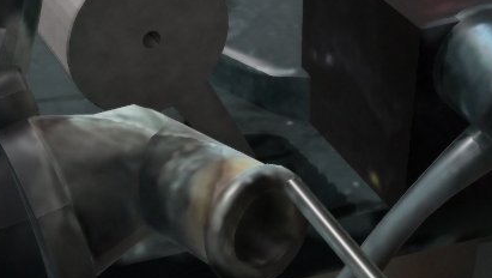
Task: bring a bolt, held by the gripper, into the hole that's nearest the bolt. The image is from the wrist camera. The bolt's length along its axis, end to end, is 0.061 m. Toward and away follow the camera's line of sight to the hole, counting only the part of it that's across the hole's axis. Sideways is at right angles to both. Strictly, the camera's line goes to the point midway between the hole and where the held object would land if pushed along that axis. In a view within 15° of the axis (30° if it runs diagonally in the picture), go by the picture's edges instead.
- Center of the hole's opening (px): (151, 39)
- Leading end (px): (291, 184)
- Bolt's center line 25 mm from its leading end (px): (358, 262)
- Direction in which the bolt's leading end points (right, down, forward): [-0.50, -0.54, 0.67]
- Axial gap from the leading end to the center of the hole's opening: 71.7 mm
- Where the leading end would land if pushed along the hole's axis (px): (155, 43)
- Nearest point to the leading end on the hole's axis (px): (286, 180)

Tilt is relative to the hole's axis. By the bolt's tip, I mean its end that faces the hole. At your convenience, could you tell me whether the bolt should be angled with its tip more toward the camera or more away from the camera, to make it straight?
Away

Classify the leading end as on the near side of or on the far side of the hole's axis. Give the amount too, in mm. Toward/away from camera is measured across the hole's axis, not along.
Far side, 1.8 mm

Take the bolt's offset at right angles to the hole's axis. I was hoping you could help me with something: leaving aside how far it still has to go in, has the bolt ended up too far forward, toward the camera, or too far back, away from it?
back
